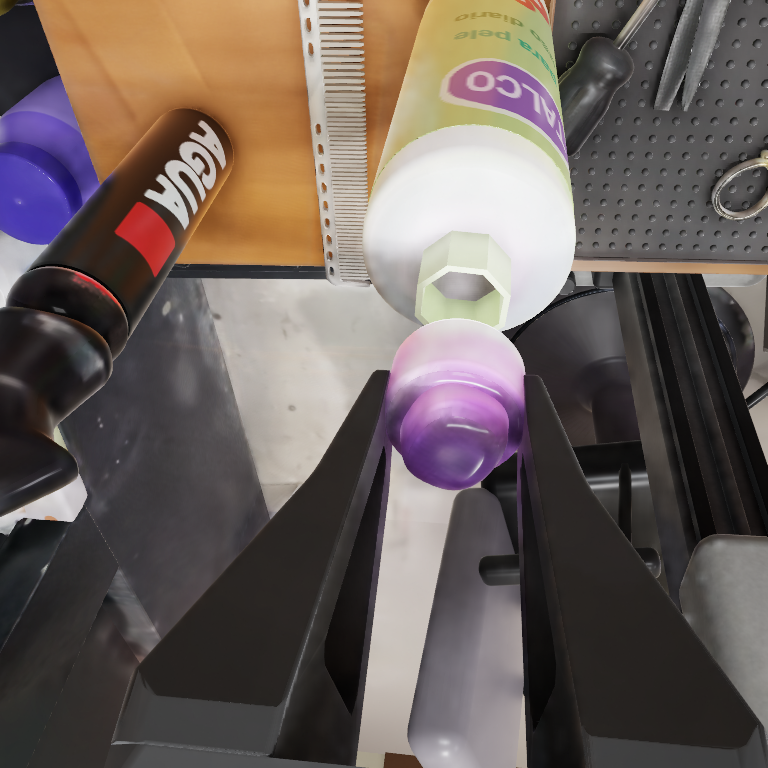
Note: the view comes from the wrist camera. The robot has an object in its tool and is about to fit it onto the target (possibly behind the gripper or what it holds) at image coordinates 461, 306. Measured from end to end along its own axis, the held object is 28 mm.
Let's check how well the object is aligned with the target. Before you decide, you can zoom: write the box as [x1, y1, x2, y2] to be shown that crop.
[260, 250, 620, 610]
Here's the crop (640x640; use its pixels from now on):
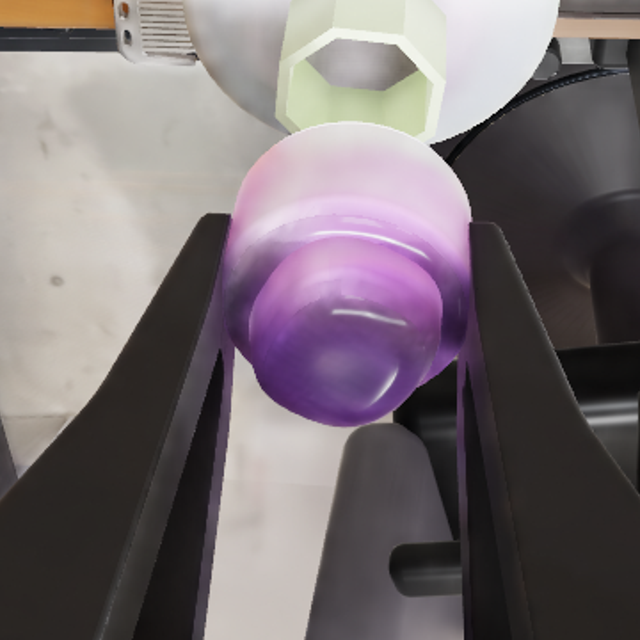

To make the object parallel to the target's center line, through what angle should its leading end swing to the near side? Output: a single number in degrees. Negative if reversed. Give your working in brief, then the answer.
Leading end at (352, 218)
20 mm back along its center line: (342, 327)
If it were straight, that would be at (341, 345)
The difference has a component of 16.4 px to the near side
At about 6.4 px/mm, that's 16.4 / 6.4 = 2.6 mm
Its tail end leans asin(2.6 / 20) = 7° that way, so its leading end points to the far side
Final answer: 7

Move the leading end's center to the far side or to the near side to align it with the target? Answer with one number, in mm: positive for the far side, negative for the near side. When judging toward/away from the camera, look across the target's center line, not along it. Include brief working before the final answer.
Leading end at (352, 218), target at (358, 100)
Gap along the axis ≈ 19.6 mm
Pushed straight on, it lands at (360, 116)
Its miss has a component of 16.1 px to the far side
Scale that way ≈ 6.25 px/mm
Offset = 16.1 / 6.25 = 2.6 mm
Final answer: -2.6
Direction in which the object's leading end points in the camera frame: [0.14, -0.58, 0.80]
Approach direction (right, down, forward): [0.13, -0.68, 0.72]
